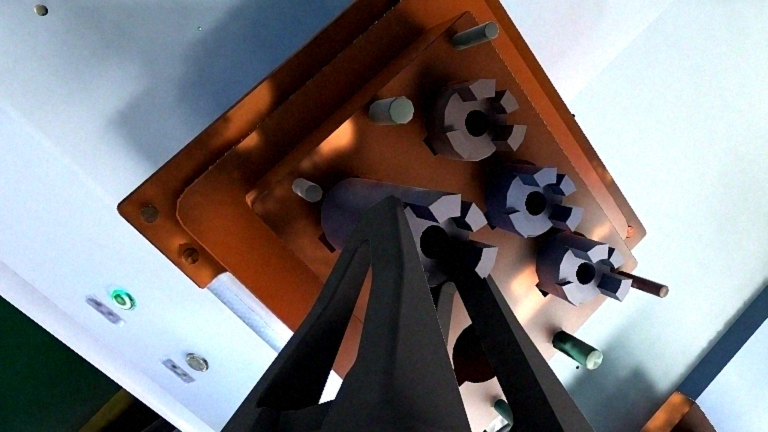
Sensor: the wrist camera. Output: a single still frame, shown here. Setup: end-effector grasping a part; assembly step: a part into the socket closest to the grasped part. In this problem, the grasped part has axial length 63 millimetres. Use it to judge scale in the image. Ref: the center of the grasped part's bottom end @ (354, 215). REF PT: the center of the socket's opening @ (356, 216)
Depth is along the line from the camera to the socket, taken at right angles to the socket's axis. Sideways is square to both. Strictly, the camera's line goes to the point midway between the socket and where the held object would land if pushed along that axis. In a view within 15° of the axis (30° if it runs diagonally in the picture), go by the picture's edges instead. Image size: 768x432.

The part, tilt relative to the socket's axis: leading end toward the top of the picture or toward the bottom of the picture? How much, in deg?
Down, 5°
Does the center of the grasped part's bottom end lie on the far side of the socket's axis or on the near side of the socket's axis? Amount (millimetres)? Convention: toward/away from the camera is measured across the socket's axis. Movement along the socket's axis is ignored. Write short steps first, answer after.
Leading end at (354, 215), socket at (356, 216)
Gap along the axis ≈ 5.2 mm
Pushed straight in, it lands at (350, 213)
Its miss has a component of 6.5 px to the near side
Scale that way ≈ 2.49 px/mm
Offset = 6.5 / 2.49 = 2.6 mm
=> Near side, 2.6 mm
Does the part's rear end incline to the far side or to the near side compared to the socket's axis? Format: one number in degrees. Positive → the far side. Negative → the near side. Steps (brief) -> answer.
Leading end at (354, 215)
50 mm back along its center line: (429, 239)
If it were straight, that would be at (401, 242)
The difference has a component of 24.6 px to the far side
At about 3.18 px/mm, that's 24.6 / 3.18 = 7.7 mm
Its rear end leans asin(7.7 / 50) = 9° that way, so its leading end points to the near side
=> 9
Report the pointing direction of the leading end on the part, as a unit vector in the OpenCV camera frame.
[-0.49, -0.14, 0.86]
